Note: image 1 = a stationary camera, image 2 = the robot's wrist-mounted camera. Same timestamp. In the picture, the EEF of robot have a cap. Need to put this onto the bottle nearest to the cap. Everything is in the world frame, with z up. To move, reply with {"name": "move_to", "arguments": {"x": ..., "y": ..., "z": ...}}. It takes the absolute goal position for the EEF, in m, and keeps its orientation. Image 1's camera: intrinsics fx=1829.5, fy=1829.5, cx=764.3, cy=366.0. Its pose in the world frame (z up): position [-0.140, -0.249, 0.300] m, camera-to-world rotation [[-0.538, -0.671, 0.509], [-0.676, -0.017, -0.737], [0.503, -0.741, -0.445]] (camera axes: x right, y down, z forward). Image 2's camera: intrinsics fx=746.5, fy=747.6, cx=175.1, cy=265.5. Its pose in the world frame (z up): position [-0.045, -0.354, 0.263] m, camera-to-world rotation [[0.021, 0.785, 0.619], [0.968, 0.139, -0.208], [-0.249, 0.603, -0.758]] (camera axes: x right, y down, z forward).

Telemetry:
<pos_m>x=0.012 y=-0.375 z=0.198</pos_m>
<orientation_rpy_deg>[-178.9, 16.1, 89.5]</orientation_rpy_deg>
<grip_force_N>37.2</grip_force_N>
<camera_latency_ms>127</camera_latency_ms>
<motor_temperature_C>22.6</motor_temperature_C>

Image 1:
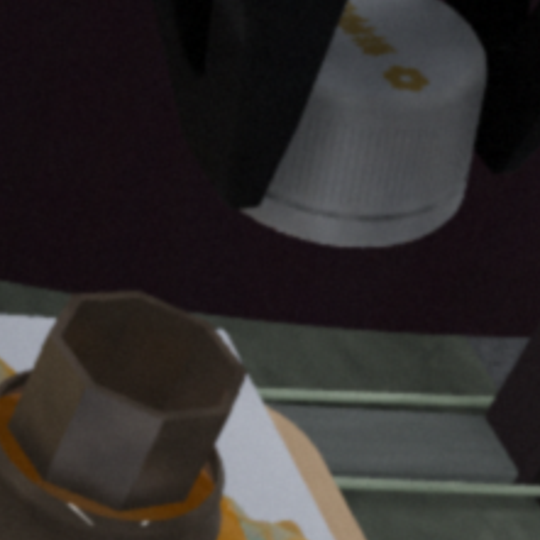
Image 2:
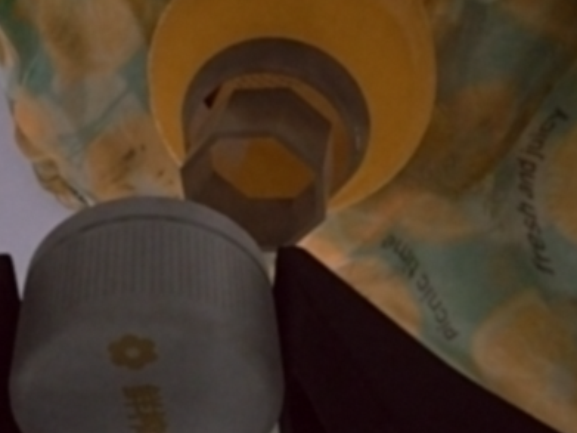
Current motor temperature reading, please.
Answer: 22.6 C

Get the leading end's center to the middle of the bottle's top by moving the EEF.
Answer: {"name": "move_to", "arguments": {"x": 0.019, "y": -0.368, "z": 0.161}}
